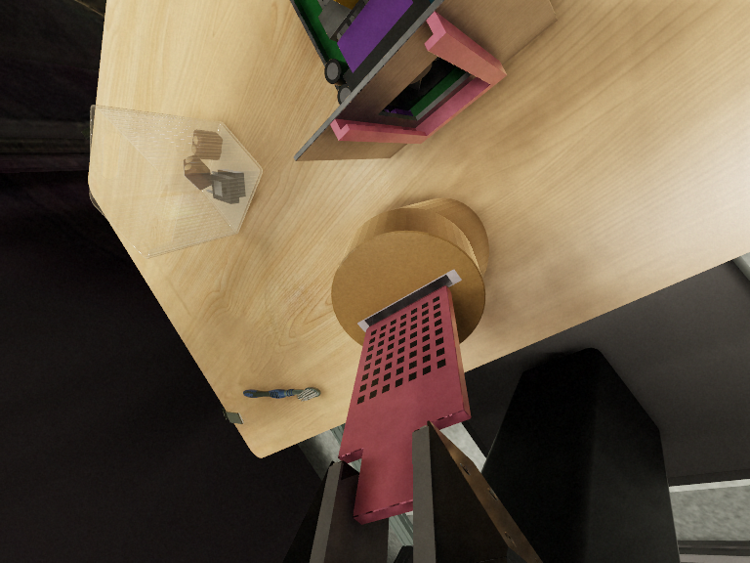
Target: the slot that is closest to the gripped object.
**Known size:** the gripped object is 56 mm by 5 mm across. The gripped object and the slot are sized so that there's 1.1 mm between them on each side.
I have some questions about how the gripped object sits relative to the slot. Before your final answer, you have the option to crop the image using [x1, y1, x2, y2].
[230, 223, 570, 563]
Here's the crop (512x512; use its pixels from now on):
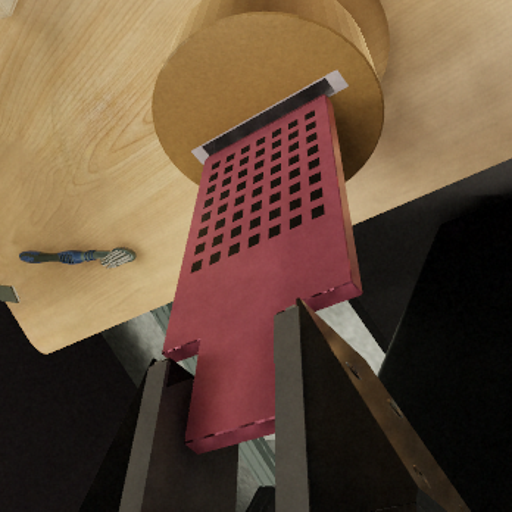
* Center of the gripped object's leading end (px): (265, 129)
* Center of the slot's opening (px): (265, 120)
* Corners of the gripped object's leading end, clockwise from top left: (207, 156), (323, 92), (329, 100), (213, 163)
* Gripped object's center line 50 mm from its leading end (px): (260, 221)
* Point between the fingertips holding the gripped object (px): (255, 370)
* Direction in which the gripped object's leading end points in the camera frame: [0.11, -0.48, 0.87]
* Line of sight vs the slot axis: 34°
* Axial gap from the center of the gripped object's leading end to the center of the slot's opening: 2 mm
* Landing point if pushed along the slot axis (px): (265, 126)

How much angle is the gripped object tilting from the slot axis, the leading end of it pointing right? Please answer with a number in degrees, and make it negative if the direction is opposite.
1

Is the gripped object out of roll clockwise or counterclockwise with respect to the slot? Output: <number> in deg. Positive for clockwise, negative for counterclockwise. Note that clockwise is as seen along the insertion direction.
0

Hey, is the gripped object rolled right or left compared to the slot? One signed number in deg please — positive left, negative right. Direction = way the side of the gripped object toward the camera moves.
0

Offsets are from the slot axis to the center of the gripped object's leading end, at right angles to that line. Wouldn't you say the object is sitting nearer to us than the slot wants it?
No
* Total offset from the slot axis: 3 mm
